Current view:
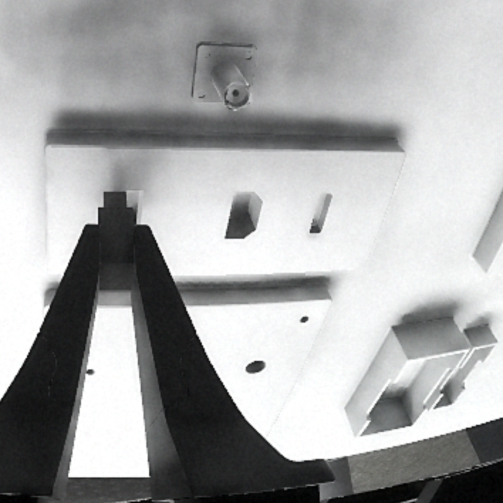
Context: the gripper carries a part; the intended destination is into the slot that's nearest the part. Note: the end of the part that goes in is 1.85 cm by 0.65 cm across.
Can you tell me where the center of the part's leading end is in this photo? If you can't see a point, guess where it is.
(114, 217)
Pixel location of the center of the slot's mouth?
(129, 216)
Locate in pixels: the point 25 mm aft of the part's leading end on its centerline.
(116, 275)
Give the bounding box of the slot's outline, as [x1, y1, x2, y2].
[115, 190, 144, 241]
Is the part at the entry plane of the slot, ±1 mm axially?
No
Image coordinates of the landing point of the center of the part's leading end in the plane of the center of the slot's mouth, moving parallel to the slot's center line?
(113, 206)
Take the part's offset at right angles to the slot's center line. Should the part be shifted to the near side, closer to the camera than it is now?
No
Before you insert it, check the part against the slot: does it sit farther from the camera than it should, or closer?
Closer
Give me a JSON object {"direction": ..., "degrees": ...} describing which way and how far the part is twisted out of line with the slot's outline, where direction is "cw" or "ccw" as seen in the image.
{"direction": "ccw", "degrees": 3}
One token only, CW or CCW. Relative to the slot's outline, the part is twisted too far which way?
CCW
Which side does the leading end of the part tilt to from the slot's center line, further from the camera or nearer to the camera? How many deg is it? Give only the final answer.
0°
